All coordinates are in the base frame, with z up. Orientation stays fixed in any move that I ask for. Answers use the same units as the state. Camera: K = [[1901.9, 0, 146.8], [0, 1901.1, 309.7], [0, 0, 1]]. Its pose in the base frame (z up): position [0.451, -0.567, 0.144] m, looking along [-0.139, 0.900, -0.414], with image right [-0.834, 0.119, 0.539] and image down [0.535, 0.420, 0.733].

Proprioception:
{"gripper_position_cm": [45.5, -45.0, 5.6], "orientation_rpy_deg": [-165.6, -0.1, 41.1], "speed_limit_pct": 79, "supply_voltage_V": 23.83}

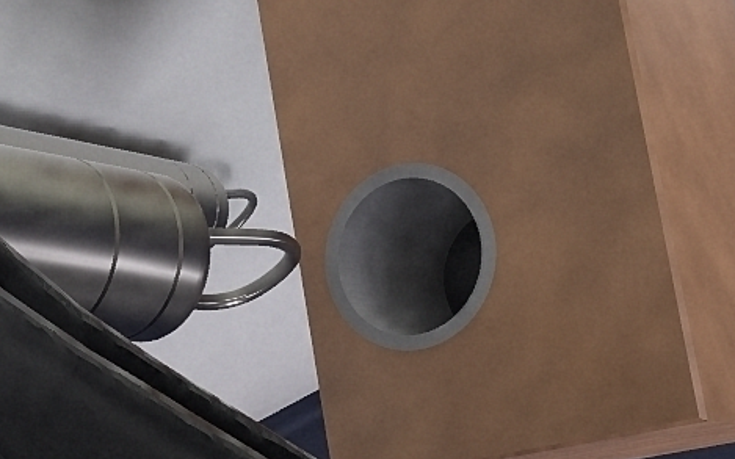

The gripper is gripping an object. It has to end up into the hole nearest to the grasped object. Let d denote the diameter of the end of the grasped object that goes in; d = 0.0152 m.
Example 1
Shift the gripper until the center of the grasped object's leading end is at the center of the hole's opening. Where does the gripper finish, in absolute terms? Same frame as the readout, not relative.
[43.9, -43.3, 5.5]
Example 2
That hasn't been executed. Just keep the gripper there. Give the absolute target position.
[45.5, -45.0, 5.6]
